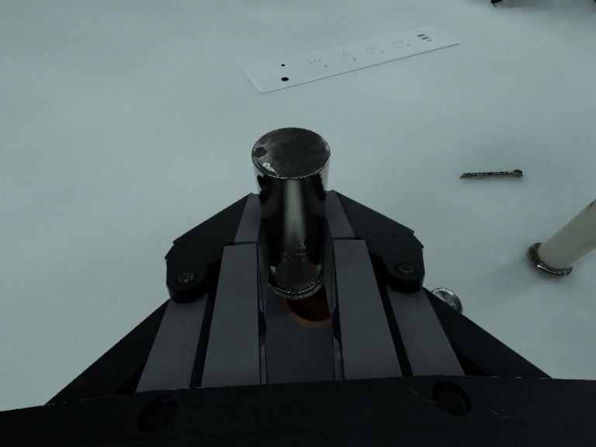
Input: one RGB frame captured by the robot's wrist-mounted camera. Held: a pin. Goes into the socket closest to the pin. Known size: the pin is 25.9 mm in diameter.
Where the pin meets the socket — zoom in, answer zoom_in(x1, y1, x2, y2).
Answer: zoom_in(140, 110, 450, 420)
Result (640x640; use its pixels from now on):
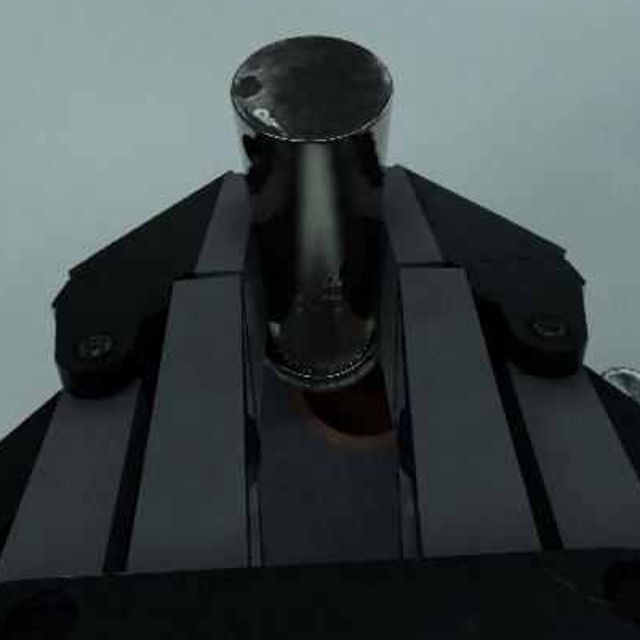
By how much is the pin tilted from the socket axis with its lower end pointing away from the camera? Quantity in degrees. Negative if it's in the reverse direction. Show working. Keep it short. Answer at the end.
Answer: Lower end at (321, 334)
50 mm back along its center line: (314, 166)
If it were straight, that would be at (316, 164)
The difference has a component of 1.8 px closer to the camera
At about 5.28 px/mm, that's 1.8 / 5.28 = 0.3 mm
Its top leans asin(0.3 / 50) = 0° that way
Answer: 0
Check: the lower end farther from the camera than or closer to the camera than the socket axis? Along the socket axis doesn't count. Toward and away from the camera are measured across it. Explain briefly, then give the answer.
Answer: Lower end at (321, 334), socket at (361, 375)
Gap along the axis ≈ 14.7 mm
Pushed straight in, it lands at (322, 365)
Its miss has a component of 7.9 px farther from the camera
Scale that way ≈ 4.2 px/mm
Offset = 7.9 / 4.2 = 1.9 mm
Answer: farther
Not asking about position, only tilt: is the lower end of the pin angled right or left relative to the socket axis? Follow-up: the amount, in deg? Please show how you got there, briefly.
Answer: Lower end at (321, 334)
50 mm back along its center line: (314, 166)
If it were straight, that would be at (316, 164)
The difference has a component of 1.1 px left
At about 7.16 px/mm, that's 1.1 / 7.16 = 0.2 mm
Its top leans asin(0.2 / 50) = 0° that way
Answer: 0 degrees
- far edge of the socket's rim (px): (362, 320)
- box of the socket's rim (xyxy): [300, 320, 423, 436]
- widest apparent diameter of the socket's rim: 124 px
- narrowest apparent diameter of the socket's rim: 115 px
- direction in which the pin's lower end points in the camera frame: [0.01, 0.60, 0.80]
